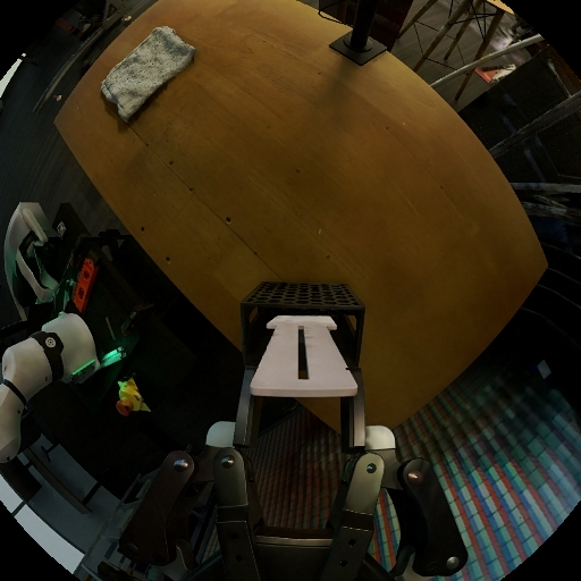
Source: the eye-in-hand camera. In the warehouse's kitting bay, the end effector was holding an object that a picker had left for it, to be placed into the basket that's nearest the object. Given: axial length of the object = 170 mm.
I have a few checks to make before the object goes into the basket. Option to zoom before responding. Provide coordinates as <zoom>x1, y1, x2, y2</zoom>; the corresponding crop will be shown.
<zoom>180, 180, 510, 510</zoom>
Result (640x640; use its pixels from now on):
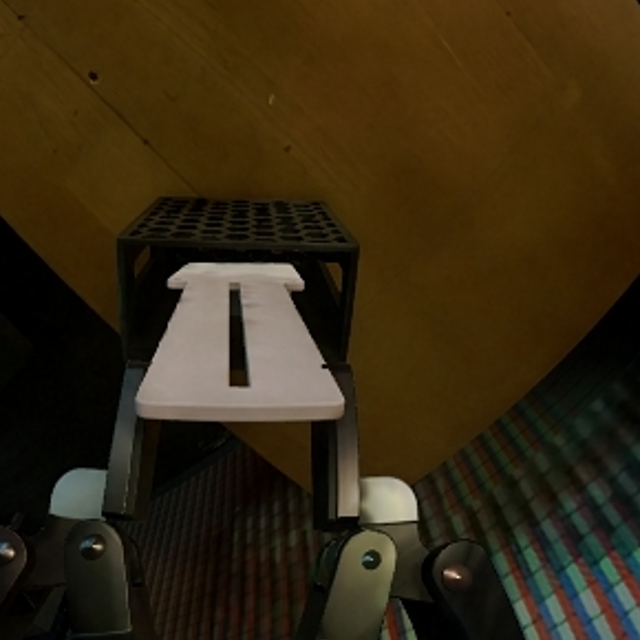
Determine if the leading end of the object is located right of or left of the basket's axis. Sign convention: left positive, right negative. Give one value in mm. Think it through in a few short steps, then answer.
Leading end at (239, 289), basket at (235, 303)
Gap along the axis ≈ 4.4 mm
Pushed straight in, it lands at (239, 286)
Its miss has a component of 3.0 px right
Scale that way ≈ 1.82 px/mm
Offset = 3.0 / 1.82 = 1.6 mm
Final answer: -1.6
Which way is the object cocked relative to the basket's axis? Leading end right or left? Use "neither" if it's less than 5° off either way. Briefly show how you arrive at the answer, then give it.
Leading end at (239, 289)
50 mm back along its center line: (242, 311)
If it were straight, that would be at (236, 329)
The difference has a component of 4.1 px right
At about 2.29 px/mm, that's 4.1 / 2.29 = 1.8 mm
Its tail end leans asin(1.8 / 50) = 2° that way, so its leading end points left
Final answer: neither
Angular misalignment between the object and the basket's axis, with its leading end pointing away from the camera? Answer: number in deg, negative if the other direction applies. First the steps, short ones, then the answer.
Leading end at (239, 289)
50 mm back along its center line: (242, 311)
If it were straight, that would be at (236, 329)
The difference has a component of 17.6 px towards the camera
At about 2.07 px/mm, that's 17.6 / 2.07 = 8.5 mm
Its tail end leans asin(8.5 / 50) = 10° that way, so its leading end points away from the camera
Final answer: +10
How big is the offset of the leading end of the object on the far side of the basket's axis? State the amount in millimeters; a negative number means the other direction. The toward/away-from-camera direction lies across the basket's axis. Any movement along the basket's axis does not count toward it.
-10.6
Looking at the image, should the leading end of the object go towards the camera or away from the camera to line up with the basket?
Away
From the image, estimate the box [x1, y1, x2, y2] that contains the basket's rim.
[123, 244, 351, 356]
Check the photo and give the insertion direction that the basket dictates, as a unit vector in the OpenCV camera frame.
[0.08, -0.21, 0.98]
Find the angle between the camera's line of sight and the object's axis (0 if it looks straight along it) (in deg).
11°
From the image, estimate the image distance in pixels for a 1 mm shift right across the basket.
1.8
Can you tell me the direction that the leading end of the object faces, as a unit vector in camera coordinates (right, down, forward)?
[0.03, -0.04, 1.00]
